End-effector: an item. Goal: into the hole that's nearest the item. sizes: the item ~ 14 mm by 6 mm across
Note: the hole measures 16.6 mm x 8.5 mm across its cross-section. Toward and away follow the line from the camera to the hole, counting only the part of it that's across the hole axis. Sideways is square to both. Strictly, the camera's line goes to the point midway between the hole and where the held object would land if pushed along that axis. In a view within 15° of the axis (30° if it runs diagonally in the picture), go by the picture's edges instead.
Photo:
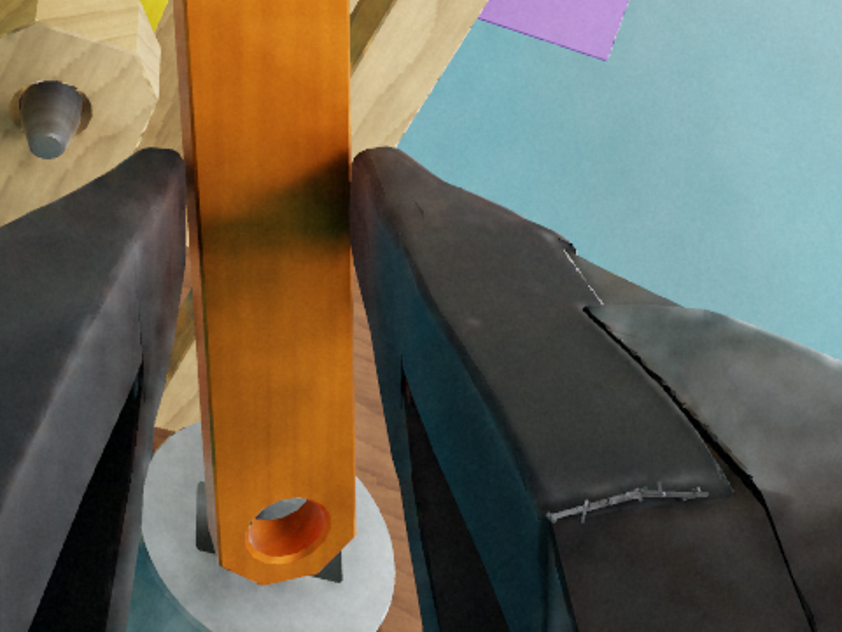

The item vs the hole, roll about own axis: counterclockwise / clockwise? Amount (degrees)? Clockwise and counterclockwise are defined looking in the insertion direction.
Counterclockwise, 11.1 degrees
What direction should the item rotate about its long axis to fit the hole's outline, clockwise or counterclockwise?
Clockwise
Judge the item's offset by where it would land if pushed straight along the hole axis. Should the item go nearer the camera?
No
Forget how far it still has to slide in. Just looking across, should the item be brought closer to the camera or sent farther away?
farther away
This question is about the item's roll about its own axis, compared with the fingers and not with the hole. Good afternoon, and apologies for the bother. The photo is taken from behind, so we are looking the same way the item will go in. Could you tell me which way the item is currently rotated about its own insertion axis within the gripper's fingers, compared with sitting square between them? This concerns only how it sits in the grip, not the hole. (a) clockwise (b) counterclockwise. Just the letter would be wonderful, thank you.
b
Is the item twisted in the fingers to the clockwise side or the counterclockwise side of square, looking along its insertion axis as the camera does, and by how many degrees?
the counterclockwise side, 14.4 degrees
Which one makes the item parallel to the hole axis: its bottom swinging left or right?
Left
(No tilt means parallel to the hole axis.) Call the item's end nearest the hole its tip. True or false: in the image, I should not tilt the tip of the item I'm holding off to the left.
False
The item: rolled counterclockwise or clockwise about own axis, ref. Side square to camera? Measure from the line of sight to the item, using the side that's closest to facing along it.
Counterclockwise
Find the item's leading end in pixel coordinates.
(283, 559)
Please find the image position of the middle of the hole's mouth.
(269, 531)
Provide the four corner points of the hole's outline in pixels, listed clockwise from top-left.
(197, 480), (339, 515), (342, 584), (195, 549)
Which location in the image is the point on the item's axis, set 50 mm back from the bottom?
(266, 154)
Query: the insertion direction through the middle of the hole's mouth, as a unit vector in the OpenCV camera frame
[-0.42, 0.74, 0.53]
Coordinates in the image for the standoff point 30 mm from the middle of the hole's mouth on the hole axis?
(392, 354)
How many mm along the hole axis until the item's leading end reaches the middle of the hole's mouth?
3.6 mm
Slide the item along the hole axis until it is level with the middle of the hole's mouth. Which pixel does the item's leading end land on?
(268, 579)
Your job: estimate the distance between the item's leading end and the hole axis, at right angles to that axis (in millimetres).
5.8 mm
